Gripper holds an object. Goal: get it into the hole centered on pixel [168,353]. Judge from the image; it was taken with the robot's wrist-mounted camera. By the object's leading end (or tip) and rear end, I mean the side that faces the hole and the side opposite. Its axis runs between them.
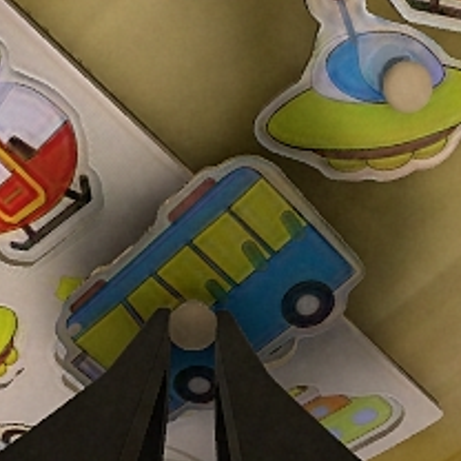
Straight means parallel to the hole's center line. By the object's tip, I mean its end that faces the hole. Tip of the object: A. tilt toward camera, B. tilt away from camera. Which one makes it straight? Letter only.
A

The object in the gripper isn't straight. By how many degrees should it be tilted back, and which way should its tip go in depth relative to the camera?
9°, tip toward the camera

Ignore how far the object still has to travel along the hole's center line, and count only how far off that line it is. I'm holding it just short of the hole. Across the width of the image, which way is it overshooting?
To the right.

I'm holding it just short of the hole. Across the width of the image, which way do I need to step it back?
To the left.

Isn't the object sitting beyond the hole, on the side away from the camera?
No
